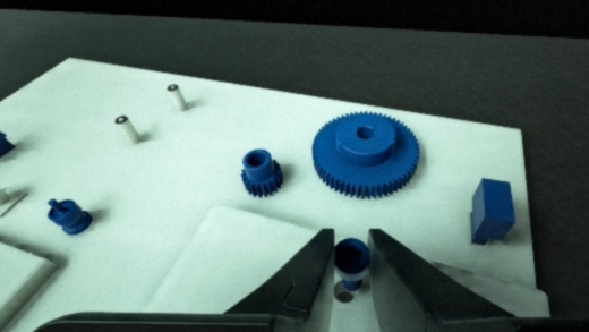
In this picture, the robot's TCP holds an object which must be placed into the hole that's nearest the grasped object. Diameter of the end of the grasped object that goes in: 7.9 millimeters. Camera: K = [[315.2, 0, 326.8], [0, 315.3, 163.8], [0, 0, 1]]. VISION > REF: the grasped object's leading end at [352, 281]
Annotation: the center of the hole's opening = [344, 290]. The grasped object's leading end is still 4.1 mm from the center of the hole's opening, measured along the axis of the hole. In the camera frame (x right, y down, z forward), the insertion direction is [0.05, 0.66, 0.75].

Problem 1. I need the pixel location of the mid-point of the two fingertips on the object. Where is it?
[347, 243]

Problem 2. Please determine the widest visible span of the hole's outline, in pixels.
23

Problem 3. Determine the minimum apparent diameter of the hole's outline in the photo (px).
22

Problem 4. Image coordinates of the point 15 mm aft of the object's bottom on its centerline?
[351, 268]

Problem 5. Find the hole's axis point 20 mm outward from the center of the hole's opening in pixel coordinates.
[344, 270]

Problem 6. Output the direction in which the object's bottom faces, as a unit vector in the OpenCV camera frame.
[0.07, 0.60, 0.80]

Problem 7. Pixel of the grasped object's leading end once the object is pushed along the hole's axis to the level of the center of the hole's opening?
[351, 284]

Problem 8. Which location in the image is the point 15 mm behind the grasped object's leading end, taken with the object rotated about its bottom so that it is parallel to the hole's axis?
[352, 265]

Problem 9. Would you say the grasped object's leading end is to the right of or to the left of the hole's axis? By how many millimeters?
2.9 mm right

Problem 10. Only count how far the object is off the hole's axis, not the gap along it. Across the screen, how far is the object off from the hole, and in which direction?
2.9 mm to the right

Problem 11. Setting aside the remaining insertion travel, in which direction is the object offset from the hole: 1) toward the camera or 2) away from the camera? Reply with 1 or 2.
2

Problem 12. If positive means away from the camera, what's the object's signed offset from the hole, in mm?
+2.4 mm

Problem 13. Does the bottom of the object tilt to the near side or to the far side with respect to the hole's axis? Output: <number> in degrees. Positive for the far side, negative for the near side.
+4

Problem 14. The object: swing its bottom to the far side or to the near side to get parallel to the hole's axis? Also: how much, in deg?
4 degrees to the near side
